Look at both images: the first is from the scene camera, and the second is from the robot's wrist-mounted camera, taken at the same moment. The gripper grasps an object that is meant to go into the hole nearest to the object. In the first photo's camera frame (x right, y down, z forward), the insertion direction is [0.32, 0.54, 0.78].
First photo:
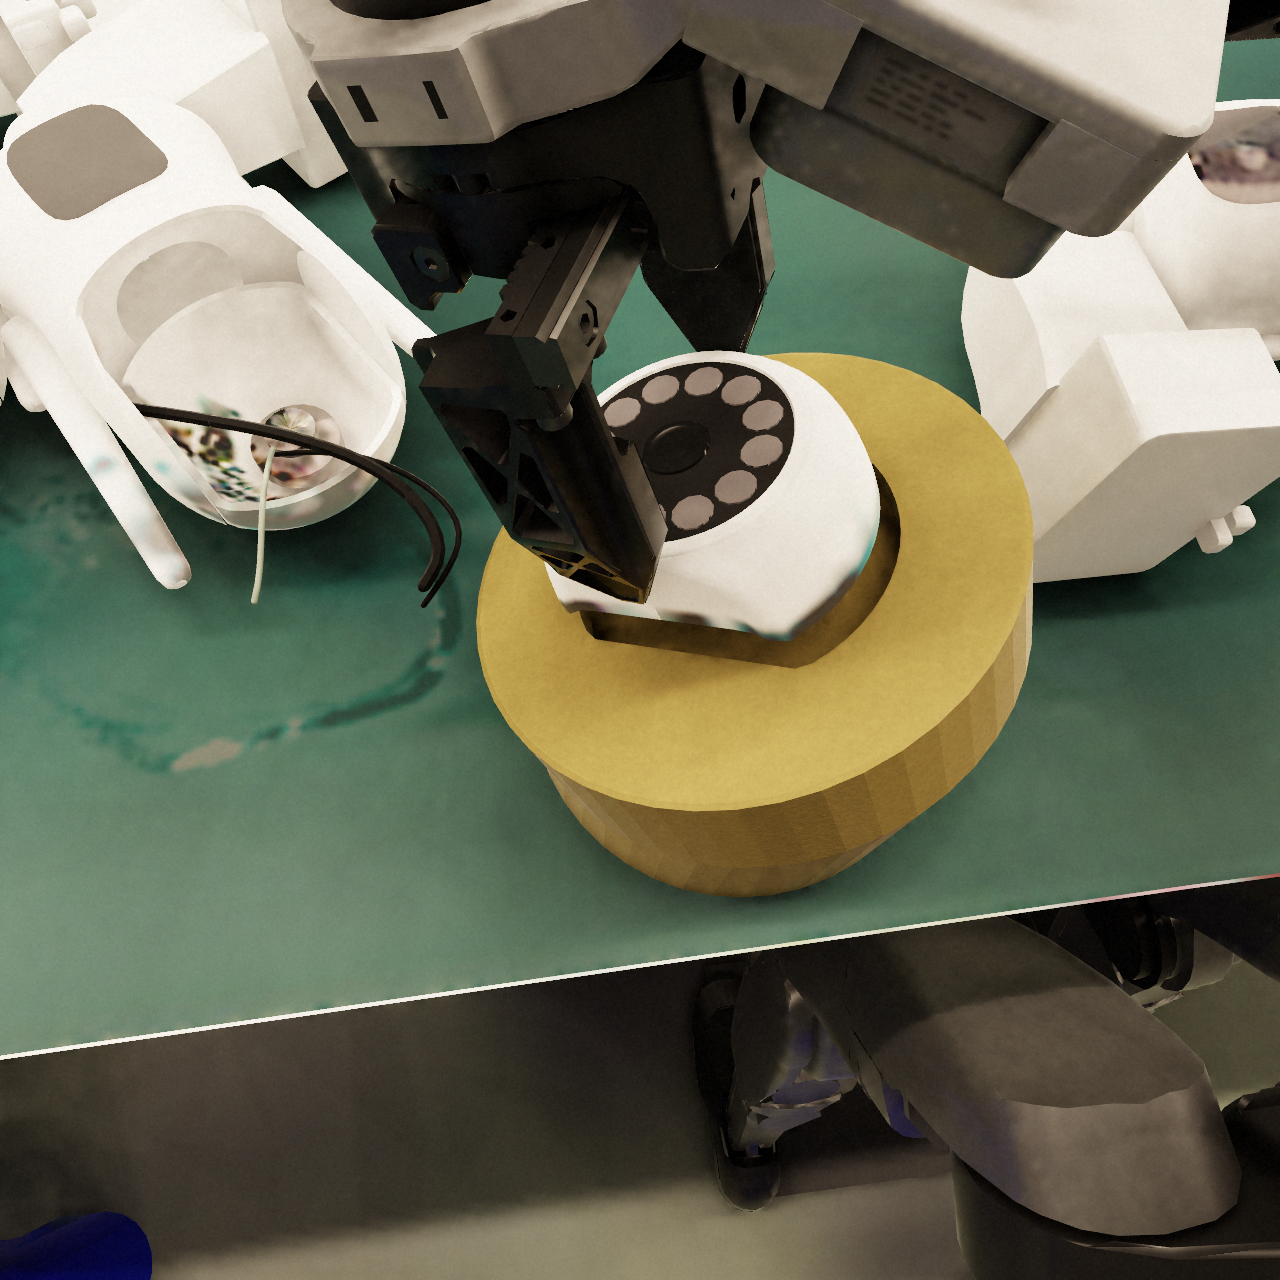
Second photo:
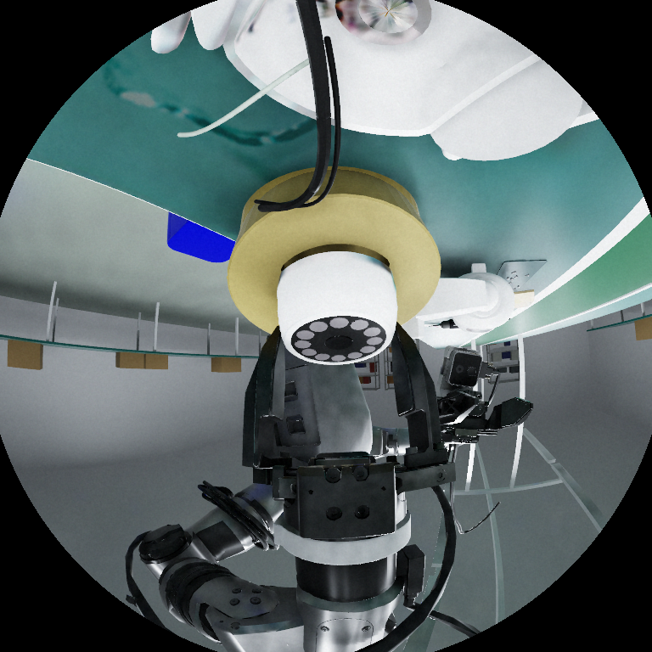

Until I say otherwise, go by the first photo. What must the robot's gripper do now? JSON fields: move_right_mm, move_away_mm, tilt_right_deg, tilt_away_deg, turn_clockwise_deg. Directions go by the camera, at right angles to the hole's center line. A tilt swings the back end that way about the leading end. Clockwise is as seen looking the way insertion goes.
{"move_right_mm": 2.8, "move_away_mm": -1.2, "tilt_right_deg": 0, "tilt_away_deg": 1, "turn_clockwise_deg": 0}
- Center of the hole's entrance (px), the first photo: (730, 547)
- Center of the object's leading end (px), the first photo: (709, 527)
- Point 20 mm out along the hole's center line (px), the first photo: (709, 495)
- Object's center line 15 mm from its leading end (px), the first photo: (692, 488)
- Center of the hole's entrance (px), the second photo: (336, 294)
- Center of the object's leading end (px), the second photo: (336, 301)
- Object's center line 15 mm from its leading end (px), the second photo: (337, 321)
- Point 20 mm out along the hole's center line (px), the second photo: (338, 320)
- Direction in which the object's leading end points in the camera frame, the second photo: [-0.03, -0.84, 0.54]
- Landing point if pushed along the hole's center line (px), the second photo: (335, 291)
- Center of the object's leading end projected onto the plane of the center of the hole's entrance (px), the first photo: (718, 548)
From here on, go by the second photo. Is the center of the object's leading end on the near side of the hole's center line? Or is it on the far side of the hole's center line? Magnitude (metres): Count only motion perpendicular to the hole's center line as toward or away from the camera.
0.003 m to the near side
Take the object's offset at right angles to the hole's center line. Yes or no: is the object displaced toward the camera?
Yes
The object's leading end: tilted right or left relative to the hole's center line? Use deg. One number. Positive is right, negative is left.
0.8
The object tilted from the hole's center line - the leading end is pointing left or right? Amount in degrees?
0.8° right
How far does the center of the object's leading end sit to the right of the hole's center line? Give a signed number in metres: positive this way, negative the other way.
-0.001
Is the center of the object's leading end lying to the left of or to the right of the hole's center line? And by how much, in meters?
0.001 m left
